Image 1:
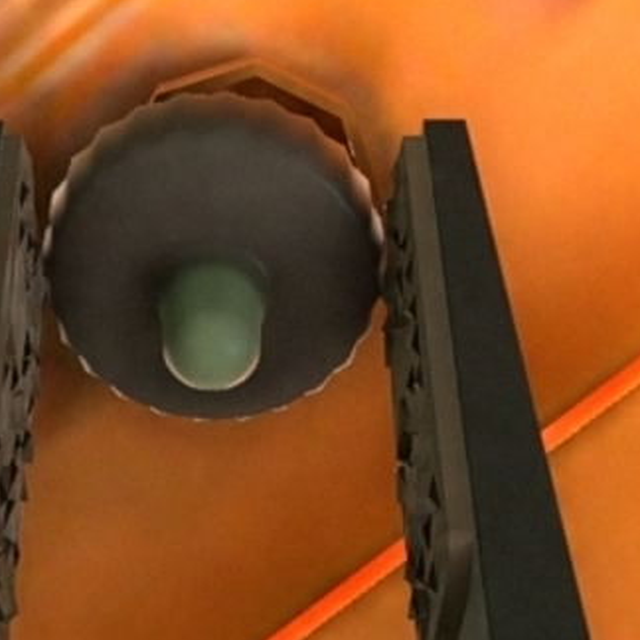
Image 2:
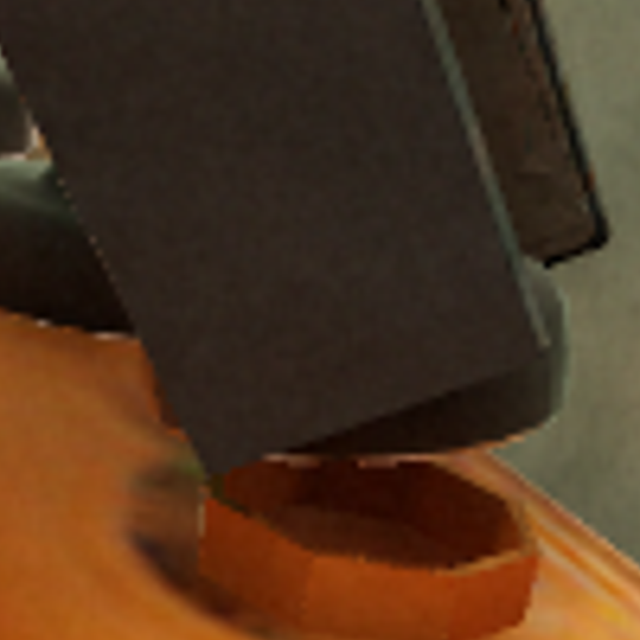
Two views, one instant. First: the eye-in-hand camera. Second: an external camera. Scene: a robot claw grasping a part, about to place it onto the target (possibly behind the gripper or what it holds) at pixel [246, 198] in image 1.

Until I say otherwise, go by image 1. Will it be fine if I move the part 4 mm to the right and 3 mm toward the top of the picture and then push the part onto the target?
Not yet. Swing the part's rear end 13° toward the top of the picture, pivoting on its leading end. Then make that move, and slide it straight on.
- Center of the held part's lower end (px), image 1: (212,240)
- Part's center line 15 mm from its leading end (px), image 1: (212,311)
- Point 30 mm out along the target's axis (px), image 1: (250,272)
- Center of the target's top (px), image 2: (373,498)
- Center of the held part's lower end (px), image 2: (360,405)
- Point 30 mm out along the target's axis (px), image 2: (448,111)
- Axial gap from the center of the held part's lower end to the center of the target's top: 6 mm
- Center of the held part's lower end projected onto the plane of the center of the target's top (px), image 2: (348,475)
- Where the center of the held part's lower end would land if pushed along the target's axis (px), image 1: (213,226)
